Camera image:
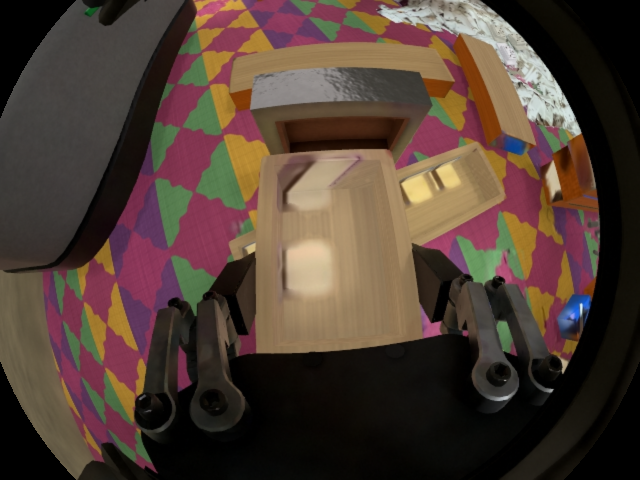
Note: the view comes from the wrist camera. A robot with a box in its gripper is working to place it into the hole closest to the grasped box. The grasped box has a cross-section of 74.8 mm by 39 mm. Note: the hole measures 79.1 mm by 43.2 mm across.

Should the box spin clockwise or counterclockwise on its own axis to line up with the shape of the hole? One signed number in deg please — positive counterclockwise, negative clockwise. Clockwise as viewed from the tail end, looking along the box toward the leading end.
0
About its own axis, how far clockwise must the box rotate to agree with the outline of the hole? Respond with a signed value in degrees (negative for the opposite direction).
0
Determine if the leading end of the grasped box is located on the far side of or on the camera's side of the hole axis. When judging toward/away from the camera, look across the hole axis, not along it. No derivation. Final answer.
camera's side
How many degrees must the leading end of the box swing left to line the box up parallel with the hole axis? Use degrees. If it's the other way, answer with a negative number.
-1
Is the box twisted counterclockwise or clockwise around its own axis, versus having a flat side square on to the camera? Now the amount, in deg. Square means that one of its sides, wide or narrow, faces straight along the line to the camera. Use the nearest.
clockwise, 2°
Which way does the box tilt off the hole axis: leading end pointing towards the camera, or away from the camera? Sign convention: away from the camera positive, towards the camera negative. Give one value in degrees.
11
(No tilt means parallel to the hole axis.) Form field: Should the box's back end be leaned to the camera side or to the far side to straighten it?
The back end should be leaned 11° to the far side.
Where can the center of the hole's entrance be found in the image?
x=342, y=136
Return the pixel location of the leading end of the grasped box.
x=326, y=169
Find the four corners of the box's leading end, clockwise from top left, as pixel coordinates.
x=261, y=155, x=389, y=148, x=378, y=183, x=275, y=189
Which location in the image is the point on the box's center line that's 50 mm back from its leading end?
x=332, y=245
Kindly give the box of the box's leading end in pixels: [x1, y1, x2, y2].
[261, 148, 389, 189]
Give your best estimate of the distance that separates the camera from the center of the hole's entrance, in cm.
17.0 cm
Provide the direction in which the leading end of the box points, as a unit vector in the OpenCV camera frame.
[-0.05, -0.95, 0.32]
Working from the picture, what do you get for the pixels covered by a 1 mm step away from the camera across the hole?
0.7
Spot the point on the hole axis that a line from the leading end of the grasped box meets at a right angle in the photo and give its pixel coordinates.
x=346, y=171
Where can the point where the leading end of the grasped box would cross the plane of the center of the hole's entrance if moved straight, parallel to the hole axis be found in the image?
x=323, y=133
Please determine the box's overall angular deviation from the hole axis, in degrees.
11°
